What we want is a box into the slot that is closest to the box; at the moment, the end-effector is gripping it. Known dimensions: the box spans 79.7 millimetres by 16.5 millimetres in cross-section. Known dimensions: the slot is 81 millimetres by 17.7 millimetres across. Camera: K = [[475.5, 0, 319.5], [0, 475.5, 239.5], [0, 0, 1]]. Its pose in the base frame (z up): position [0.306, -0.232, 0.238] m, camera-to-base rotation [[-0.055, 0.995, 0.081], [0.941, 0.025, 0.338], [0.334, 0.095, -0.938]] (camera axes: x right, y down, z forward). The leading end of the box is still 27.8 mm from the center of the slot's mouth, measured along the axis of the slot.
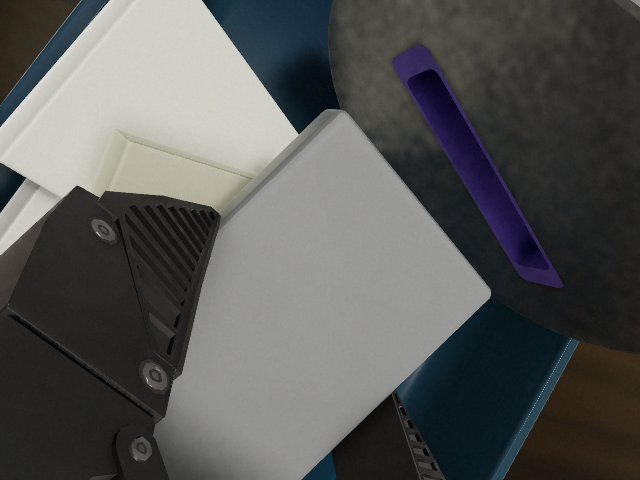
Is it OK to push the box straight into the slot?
Not yet. Tilt the box's tail end 3 deg toward the top of the picture and 12 deg toward the viewer, pivoting on its leading end. Twist it 5 deg anticlockwise, as seen from its tail end. Shift the box 7 mm toward the bottom of the picture and 10 mm away from the viewer. Then push it straight in.
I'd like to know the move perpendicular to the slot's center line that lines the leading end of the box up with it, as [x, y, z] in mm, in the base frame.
[7.6, 6.6, -6.8]
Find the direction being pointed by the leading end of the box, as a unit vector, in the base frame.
[-0.73, 0.66, 0.18]
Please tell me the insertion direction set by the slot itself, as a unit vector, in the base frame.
[-0.65, 0.76, 0.00]
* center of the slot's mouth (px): (479, 177)
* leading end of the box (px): (417, 204)
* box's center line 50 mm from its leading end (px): (300, 317)
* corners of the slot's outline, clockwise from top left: (404, 80), (434, 66), (552, 271), (515, 264)
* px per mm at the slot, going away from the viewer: 1.6
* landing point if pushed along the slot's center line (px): (478, 151)
